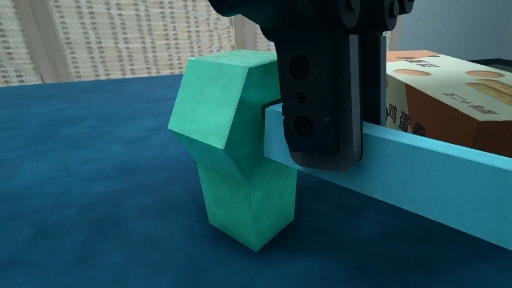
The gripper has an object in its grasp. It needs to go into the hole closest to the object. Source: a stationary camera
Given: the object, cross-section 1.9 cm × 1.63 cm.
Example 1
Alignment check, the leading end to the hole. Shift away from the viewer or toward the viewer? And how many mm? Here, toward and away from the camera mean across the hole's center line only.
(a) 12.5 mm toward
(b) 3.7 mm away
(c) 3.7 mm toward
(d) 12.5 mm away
b
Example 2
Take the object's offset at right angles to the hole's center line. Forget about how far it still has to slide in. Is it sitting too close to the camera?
Yes
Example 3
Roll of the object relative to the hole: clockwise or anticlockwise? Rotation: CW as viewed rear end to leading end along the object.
clockwise
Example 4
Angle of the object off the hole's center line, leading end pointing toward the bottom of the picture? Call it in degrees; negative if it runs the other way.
-2
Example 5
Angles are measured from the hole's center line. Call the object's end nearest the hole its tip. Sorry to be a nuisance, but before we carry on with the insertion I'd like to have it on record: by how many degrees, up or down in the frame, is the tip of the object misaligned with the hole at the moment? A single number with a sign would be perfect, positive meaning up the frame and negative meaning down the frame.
+2°
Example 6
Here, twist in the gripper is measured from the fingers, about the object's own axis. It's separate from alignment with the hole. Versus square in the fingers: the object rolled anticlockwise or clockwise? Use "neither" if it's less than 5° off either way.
neither
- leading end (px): (278, 127)
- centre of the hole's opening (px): (275, 124)
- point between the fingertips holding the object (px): (338, 135)
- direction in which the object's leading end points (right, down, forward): [-0.74, -0.28, 0.61]
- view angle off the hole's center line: 55°
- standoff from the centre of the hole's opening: 4.2 mm
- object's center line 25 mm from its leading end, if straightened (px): (337, 143)
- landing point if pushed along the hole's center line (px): (269, 124)
